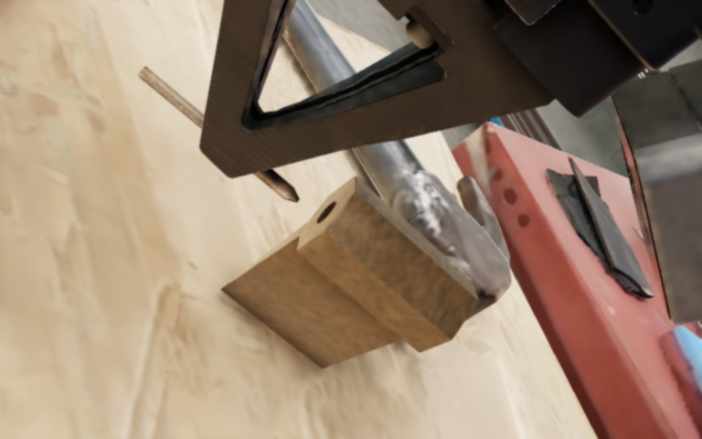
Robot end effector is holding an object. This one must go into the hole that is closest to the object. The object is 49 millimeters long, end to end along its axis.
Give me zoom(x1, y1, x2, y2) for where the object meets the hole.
zoom(250, 150, 360, 260)
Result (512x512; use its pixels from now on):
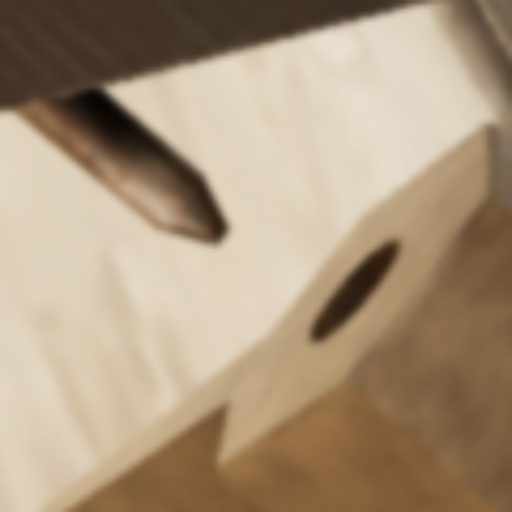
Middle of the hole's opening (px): (354, 291)
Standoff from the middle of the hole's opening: 7.0 mm
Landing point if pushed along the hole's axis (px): (319, 320)
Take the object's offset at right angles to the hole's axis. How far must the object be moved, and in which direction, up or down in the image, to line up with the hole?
2.4 mm up
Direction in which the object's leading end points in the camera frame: [0.75, 0.63, 0.22]
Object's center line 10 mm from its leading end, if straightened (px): (83, 118)
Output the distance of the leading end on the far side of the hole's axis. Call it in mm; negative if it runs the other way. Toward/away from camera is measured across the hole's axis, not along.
2.0
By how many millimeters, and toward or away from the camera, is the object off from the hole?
2.0 mm away from the camera.
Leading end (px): (223, 237)
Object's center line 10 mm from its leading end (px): (80, 119)
